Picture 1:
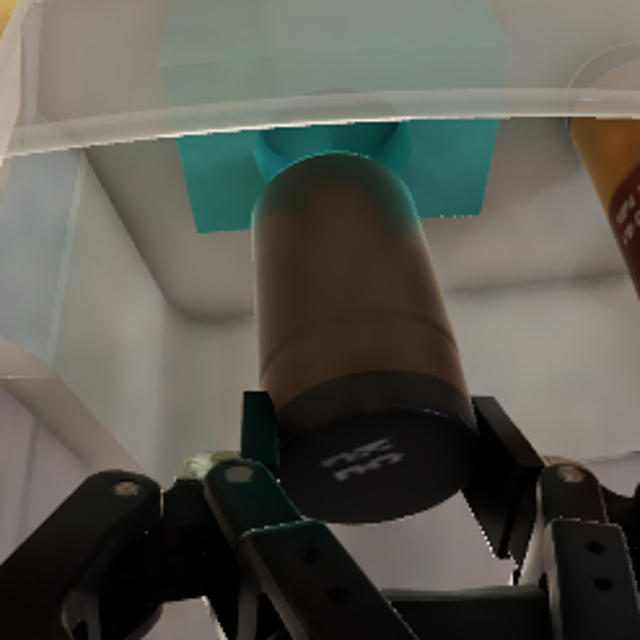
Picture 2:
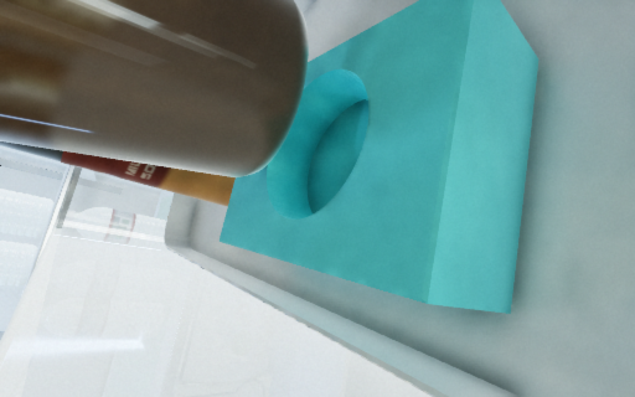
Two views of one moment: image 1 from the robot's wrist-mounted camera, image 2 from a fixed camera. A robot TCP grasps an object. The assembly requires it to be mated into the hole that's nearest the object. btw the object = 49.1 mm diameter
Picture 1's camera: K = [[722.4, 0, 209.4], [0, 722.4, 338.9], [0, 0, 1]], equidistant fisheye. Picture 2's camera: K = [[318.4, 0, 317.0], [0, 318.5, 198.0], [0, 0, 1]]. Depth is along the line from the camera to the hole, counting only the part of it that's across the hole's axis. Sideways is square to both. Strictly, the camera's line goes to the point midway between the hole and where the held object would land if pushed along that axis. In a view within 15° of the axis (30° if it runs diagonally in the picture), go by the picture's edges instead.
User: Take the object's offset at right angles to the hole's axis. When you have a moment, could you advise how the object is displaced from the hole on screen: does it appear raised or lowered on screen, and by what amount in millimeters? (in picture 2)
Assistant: Raised, 7.4 mm
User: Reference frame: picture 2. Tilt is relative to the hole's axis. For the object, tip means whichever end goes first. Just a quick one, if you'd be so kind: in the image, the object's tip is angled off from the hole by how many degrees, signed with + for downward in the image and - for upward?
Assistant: -9°
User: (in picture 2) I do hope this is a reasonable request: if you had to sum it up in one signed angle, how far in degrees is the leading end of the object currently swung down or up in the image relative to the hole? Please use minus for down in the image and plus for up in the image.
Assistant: +9°
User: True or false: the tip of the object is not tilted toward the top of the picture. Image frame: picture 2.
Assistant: False
